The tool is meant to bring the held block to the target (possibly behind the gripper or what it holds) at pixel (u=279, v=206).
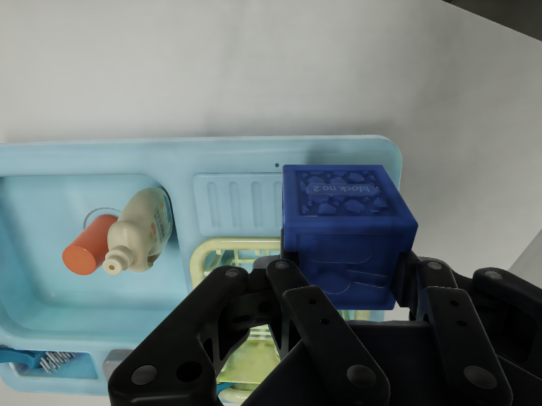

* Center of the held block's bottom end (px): (328, 204)
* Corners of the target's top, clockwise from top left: (190, 173), (371, 171), (366, 238), (199, 238)
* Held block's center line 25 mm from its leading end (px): (334, 231)
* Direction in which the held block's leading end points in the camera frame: [0.02, -0.55, 0.83]
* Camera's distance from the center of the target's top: 23.4 cm
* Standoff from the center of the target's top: 38.8 mm
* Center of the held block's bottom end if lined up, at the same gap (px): (275, 232)
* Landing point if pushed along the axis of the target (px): (324, 182)
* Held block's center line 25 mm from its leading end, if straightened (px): (332, 224)
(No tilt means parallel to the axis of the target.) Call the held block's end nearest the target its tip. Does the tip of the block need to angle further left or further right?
Further right
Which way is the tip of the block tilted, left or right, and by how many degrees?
Left, 4 degrees
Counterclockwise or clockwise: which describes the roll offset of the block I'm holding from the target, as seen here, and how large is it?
Clockwise, 3°.
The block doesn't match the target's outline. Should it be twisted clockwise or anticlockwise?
anticlockwise
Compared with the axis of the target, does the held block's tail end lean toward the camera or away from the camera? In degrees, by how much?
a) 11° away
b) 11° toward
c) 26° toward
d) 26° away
a
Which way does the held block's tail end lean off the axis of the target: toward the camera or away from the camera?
Away
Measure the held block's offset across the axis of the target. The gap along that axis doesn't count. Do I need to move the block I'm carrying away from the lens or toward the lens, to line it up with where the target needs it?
I need to move it away from the lens.
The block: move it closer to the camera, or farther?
Farther
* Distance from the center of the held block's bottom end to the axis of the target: 36.5 mm
